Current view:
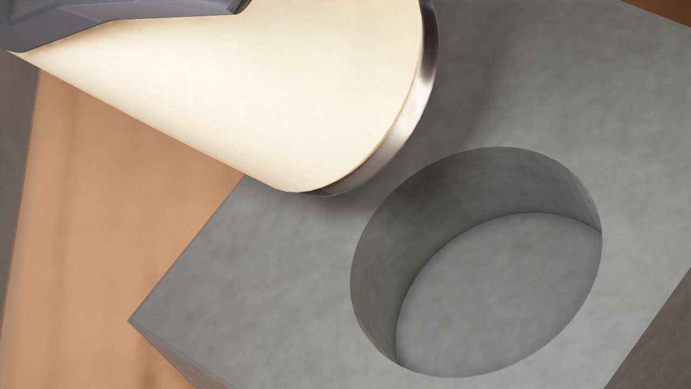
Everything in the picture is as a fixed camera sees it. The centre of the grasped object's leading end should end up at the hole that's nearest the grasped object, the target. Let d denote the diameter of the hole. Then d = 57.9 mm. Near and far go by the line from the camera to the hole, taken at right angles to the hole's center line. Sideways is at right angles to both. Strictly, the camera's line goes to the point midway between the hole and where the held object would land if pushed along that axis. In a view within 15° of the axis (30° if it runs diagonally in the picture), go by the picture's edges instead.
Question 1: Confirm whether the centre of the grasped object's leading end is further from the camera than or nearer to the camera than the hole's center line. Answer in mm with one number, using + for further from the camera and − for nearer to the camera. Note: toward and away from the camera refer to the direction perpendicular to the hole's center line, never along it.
30.9
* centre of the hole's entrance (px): x=472, y=258
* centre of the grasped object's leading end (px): x=346, y=79
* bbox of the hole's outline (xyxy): [350, 147, 602, 377]
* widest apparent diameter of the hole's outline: 266 px
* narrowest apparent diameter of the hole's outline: 215 px
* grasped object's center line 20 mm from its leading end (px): x=279, y=47
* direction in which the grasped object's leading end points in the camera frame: [0.69, 0.29, 0.67]
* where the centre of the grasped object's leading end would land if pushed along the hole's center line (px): x=406, y=171
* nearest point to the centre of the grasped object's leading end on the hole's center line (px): x=415, y=168
